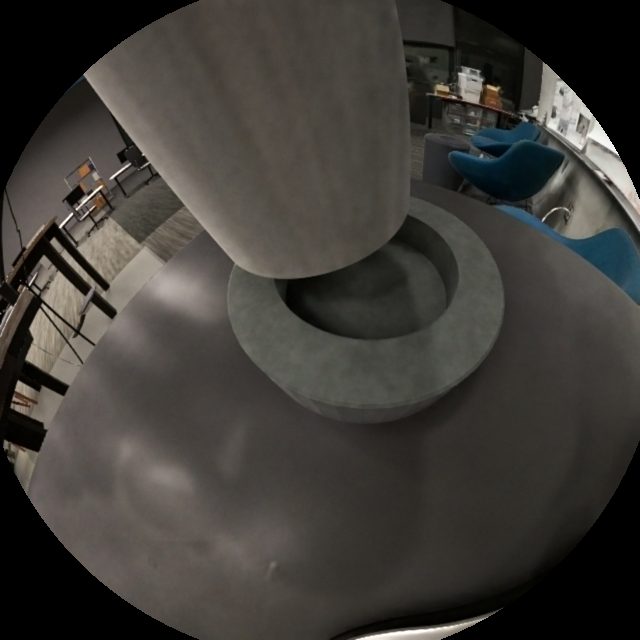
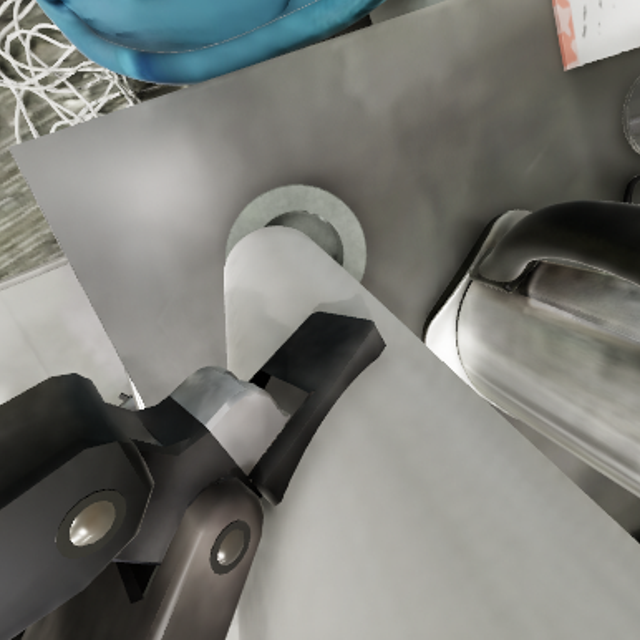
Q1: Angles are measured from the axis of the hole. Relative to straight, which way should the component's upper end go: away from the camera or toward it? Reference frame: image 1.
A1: Its upper end should go away from the camera.
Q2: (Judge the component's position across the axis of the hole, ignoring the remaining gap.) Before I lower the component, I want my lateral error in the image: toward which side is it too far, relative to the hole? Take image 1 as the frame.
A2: The left.
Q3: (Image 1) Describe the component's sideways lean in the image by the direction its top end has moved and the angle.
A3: Left, 6°
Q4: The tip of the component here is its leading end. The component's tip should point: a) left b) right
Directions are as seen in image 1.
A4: a
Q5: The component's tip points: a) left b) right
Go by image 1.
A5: b
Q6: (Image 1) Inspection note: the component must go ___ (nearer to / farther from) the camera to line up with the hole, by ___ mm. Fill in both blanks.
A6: Nearer to, 12 mm
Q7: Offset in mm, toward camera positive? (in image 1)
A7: -12 mm
